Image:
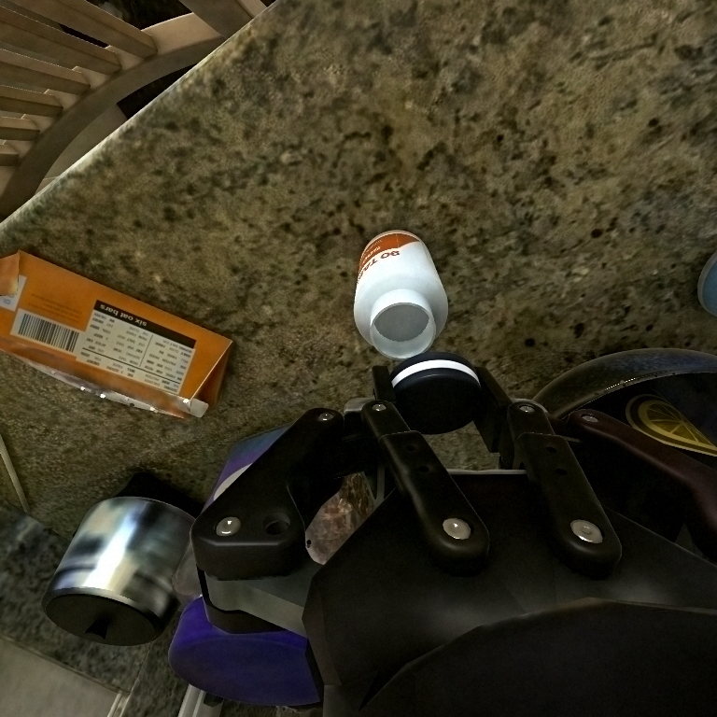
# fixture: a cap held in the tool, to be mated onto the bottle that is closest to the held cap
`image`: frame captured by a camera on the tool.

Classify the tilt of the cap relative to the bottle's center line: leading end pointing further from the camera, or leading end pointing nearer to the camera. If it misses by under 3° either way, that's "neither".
Nearer

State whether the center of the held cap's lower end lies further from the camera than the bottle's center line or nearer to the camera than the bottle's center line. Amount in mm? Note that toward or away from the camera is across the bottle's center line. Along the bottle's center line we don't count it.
15.6 mm further

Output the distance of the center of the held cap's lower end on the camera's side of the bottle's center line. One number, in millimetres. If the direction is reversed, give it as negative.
-15.6

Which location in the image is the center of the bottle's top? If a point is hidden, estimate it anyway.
(402, 332)

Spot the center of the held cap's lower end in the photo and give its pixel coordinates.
(431, 383)

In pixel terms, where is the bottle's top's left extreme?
(370, 338)

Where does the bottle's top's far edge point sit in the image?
(407, 359)

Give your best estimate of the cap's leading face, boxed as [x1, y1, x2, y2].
[387, 350, 476, 411]

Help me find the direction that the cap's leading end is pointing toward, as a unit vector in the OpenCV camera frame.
[0.00, -0.69, 0.72]

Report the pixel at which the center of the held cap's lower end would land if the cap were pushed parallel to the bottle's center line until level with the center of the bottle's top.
(425, 356)

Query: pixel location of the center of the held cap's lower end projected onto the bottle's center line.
(405, 357)
